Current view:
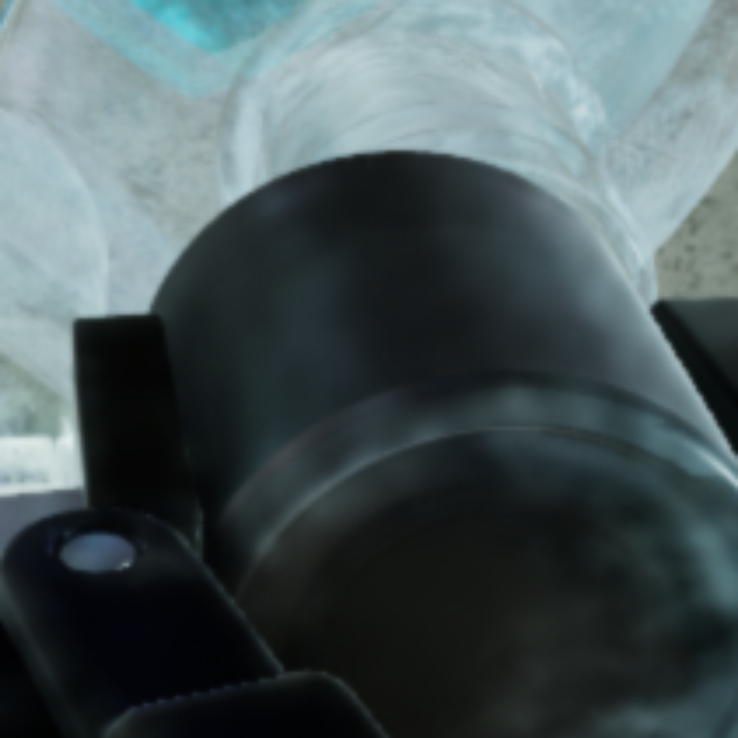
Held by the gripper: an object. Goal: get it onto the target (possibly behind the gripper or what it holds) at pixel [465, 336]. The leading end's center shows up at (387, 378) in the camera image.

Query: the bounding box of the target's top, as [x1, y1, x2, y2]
[275, 162, 657, 499]
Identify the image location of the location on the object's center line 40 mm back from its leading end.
(489, 642)
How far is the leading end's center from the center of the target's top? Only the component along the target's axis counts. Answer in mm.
15 mm
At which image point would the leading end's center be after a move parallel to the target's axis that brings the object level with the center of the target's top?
(370, 303)
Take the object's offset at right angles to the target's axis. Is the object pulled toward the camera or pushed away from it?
pulled
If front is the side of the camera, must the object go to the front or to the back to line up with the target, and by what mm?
To the back, 6 mm.
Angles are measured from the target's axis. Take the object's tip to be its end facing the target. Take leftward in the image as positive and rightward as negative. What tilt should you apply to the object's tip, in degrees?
-4°
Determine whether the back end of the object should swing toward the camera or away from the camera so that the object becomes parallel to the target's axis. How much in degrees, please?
0 degrees
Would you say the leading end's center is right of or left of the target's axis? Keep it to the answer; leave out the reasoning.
Left
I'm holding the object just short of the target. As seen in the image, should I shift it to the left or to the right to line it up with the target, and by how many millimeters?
To the right, 7 mm
